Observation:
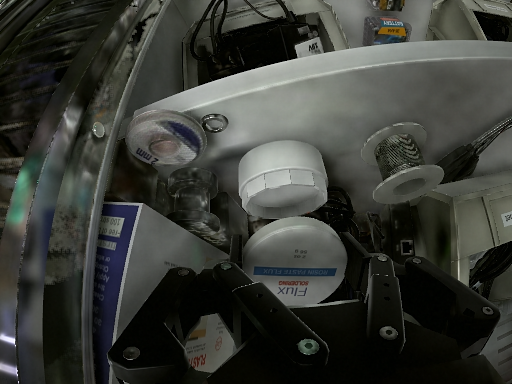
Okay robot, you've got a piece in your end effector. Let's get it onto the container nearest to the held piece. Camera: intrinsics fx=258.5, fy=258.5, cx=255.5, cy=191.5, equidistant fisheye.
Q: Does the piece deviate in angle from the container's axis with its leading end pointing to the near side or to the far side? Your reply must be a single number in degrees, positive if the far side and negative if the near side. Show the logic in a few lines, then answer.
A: If it were straight, the piece would be seen about 80° from end-on
It's seen about 38° from end-on
Its rear end leans 80 - 38 = 42° to the near side, so its leading end points to the far side
=> 42
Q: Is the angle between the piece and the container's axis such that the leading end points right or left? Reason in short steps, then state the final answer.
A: Leading end at [292, 261]
10 mm back along its center line: [295, 271]
If it were straight, that would be at [294, 277]
The difference has a component of 1.6 px right
At about 1.69 px/mm, that's 1.6 / 1.69 = 0.9 mm
Its rear end leans asin(0.9 / 10) = 5° that way, so its leading end points left
=> Left
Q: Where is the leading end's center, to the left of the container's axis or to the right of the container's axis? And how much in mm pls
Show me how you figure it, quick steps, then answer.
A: Leading end at [292, 261], container at [285, 204]
Gap along the axis ≈ 38.6 mm
Pushed straight on, it lands at [285, 204]
Its miss has a component of 0.4 px left
Scale that way ≈ 1.51 px/mm
Offset = 0.4 / 1.51 = 0.3 mm
=> 0.3 mm left
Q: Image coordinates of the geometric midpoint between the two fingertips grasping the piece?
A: [290, 244]
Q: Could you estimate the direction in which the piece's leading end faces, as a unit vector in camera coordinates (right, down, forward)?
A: [-0.04, -0.37, 0.93]
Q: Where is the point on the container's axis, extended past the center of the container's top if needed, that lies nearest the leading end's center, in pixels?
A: [292, 261]
